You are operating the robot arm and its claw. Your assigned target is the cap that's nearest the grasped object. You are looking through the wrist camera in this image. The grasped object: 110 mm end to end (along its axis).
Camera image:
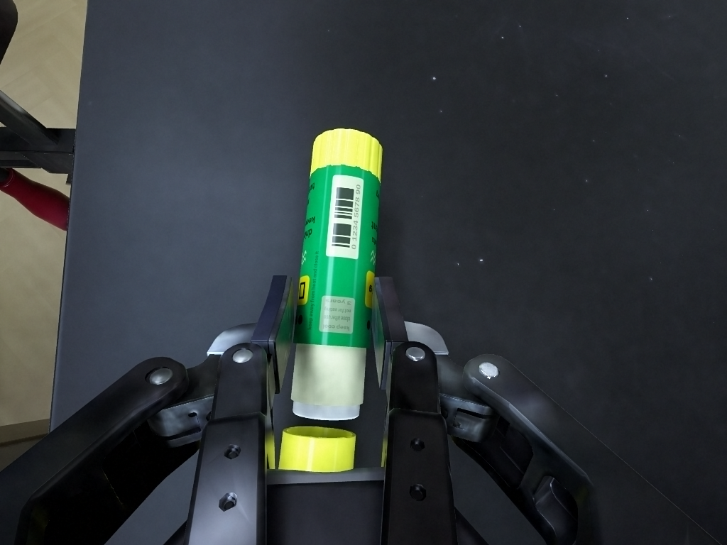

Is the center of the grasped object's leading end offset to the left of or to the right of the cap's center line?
right
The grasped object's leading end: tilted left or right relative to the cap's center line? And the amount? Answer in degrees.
right, 1 deg
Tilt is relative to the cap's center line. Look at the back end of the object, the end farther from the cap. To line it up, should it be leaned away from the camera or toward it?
Away
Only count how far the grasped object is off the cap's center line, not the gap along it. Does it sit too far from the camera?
No.
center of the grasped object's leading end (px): (326, 413)
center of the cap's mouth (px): (319, 431)
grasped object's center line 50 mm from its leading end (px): (337, 282)
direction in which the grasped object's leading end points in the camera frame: [-0.07, 0.98, -0.21]
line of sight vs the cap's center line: 82 deg
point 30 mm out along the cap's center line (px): (327, 359)
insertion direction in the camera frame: [-0.07, 0.96, -0.28]
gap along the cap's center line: 9.4 mm
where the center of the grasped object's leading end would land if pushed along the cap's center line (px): (323, 441)
